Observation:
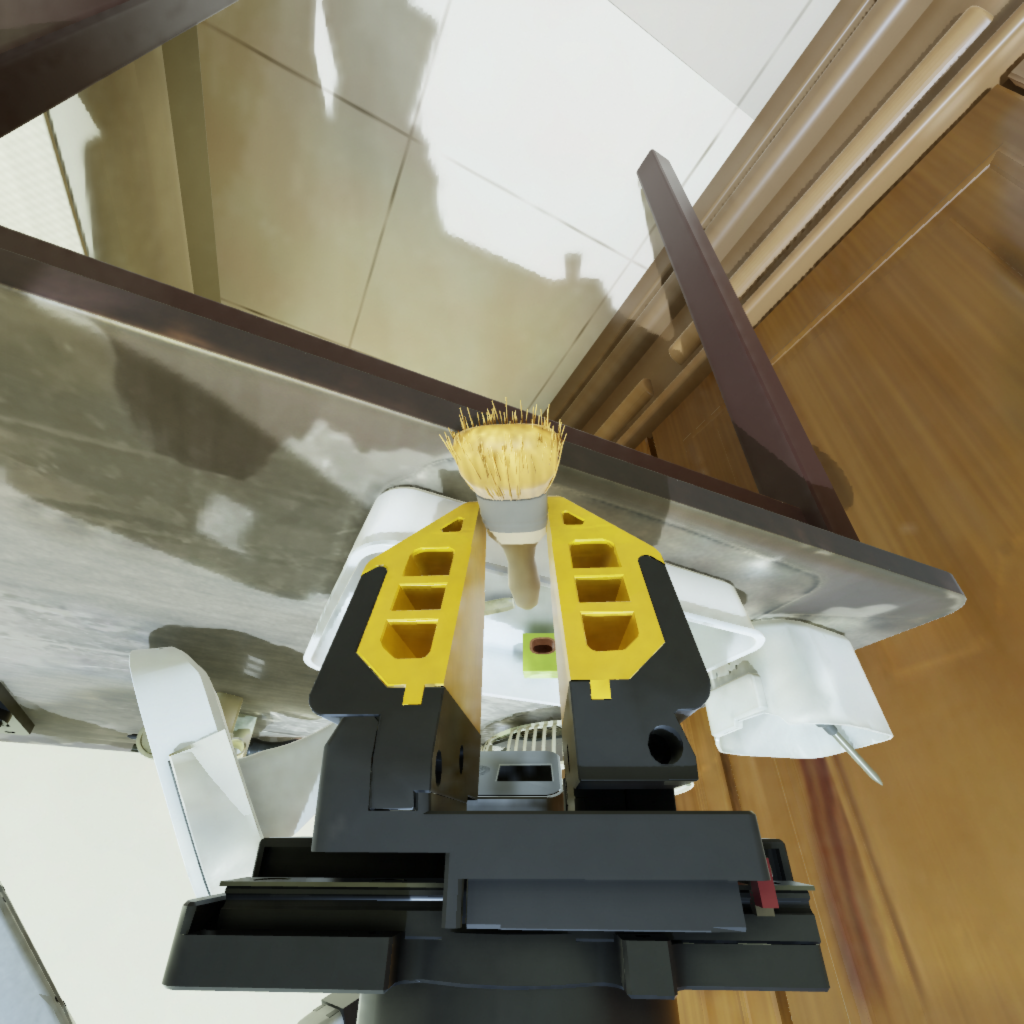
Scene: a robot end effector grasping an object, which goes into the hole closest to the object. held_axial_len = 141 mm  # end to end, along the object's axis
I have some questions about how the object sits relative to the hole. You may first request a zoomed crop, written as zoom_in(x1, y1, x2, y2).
zoom_in(480, 550, 600, 670)
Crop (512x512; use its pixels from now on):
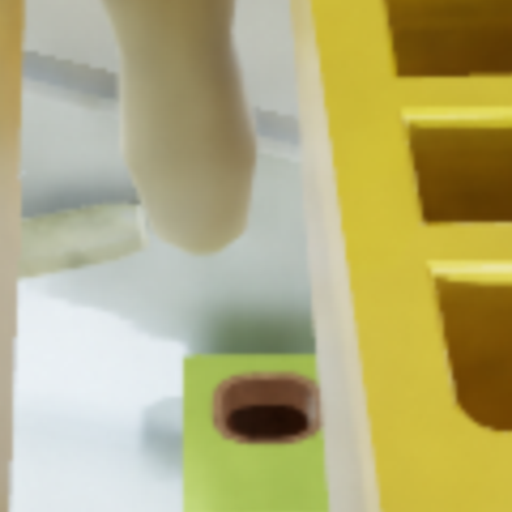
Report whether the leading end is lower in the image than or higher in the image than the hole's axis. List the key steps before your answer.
Leading end at [202, 236], hole at [267, 408]
Gap along the axis ≈ 128.1 mm
Pushed straight in, it lands at [221, 437]
Its miss has a component of 29.0 px down in the image
Scale that way ≈ 6.43 px/mm
Offset = 29.0 / 6.43 = 4.5 mm
So: lower
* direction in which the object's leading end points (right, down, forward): [0.06, 0.43, 0.90]
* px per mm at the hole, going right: 6.3
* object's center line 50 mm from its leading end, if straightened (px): [187, 87]
